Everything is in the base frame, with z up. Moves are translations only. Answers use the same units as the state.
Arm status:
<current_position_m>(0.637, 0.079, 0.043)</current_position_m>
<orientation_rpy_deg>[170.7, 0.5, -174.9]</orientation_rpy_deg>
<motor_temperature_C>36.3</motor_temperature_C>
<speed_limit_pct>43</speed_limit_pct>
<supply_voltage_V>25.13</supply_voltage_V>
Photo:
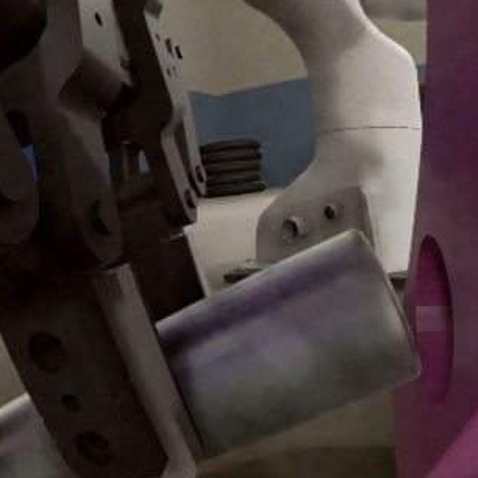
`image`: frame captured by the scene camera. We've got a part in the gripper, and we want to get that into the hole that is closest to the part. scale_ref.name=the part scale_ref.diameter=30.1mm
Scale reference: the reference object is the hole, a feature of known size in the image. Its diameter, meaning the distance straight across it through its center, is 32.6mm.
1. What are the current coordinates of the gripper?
(0.637, 0.079, 0.043)
